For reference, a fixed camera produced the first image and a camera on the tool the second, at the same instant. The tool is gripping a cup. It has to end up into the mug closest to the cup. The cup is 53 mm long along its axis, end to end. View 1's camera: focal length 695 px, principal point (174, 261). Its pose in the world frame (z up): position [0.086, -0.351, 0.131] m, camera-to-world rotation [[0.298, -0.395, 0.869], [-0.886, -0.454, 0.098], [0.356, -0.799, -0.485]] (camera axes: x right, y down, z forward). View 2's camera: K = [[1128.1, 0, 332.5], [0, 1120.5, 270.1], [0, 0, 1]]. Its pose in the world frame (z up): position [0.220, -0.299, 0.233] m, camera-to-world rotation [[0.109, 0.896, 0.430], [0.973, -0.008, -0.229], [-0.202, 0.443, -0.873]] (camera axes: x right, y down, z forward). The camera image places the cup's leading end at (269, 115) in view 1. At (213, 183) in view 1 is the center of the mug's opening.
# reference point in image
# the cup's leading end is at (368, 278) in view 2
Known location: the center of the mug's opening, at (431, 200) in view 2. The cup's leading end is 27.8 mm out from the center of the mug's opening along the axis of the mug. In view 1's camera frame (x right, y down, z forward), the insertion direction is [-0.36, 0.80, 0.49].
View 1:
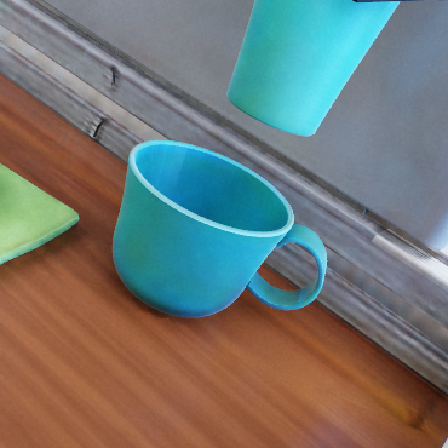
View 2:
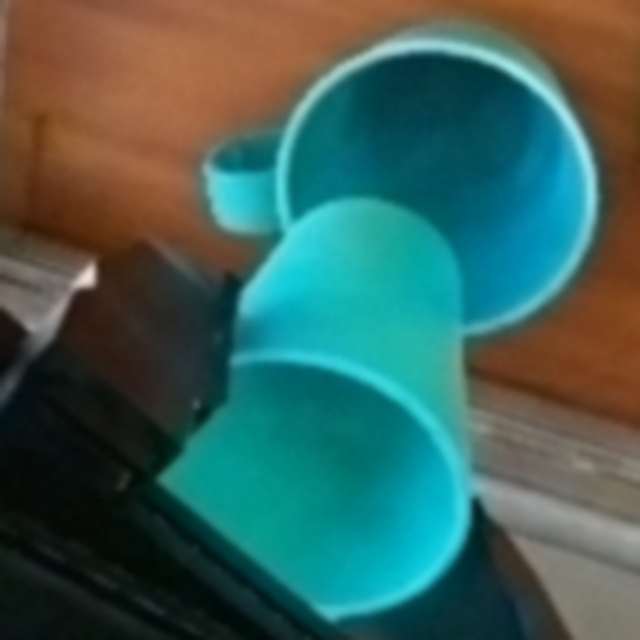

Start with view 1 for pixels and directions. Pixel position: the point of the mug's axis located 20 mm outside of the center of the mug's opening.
(238, 129)
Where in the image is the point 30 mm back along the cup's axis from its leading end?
(312, 21)
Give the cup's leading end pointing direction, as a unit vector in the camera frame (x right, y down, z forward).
[-0.36, 0.82, 0.44]
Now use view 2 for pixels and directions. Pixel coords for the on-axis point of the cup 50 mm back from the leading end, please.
(303, 478)
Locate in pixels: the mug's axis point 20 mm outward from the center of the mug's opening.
(416, 246)
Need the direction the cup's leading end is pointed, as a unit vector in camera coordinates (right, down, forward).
[0.19, -0.49, 0.85]
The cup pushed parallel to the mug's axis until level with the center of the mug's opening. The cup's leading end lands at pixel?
(394, 210)
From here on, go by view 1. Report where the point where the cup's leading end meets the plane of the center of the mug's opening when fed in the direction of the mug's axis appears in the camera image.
(234, 190)
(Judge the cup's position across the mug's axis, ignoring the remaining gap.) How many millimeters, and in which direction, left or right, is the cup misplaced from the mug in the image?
7 mm, right
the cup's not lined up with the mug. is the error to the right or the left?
to the right
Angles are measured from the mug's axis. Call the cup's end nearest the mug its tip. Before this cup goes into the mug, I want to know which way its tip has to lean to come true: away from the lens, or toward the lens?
Away from the lens
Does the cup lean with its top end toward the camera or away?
away
